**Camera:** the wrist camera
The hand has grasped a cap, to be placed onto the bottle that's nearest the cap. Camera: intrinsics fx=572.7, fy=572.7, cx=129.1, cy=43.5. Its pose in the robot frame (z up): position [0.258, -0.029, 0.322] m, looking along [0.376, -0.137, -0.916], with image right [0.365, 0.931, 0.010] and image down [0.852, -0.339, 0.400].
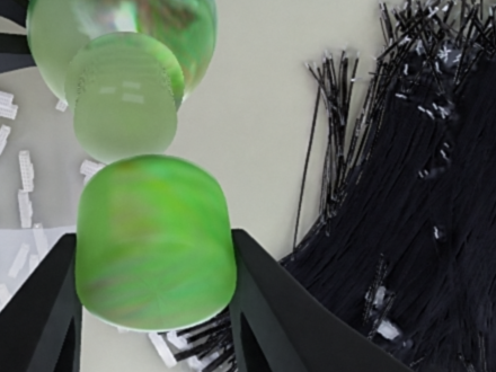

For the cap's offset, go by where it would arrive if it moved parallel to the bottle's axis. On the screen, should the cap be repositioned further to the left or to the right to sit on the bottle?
It should be repositioned further to the left.

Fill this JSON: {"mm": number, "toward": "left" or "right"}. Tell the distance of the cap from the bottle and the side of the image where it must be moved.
{"mm": 5.0, "toward": "left"}

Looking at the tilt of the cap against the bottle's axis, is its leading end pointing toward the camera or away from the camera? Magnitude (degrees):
toward, 11 deg

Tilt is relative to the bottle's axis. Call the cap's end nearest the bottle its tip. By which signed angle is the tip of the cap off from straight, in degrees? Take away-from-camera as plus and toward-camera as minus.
-11°

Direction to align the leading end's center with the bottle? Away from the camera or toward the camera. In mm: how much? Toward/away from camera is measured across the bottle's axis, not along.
toward, 7.3 mm

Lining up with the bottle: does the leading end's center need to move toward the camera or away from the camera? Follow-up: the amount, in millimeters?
toward, 7.3 mm

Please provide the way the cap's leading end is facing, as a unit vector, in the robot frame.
[-0.18, 0.07, -0.98]

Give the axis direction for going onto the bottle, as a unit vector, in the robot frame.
[0.00, 0.00, -1.00]

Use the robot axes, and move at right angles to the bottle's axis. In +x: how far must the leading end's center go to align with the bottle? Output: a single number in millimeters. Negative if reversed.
-8.5

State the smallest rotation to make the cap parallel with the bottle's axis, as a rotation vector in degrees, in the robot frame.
[-4, -11, 0]
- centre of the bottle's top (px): (125, 124)
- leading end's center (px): (151, 205)
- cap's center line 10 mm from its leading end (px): (153, 247)
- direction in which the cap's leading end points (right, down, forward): [-0.01, -0.57, 0.82]
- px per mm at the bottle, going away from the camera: 3.7

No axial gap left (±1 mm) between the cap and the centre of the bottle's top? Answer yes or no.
no
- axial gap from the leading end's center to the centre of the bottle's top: 20.0 mm
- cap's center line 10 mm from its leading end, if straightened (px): (154, 240)
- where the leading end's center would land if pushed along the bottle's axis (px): (147, 149)
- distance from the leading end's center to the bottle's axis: 8.8 mm
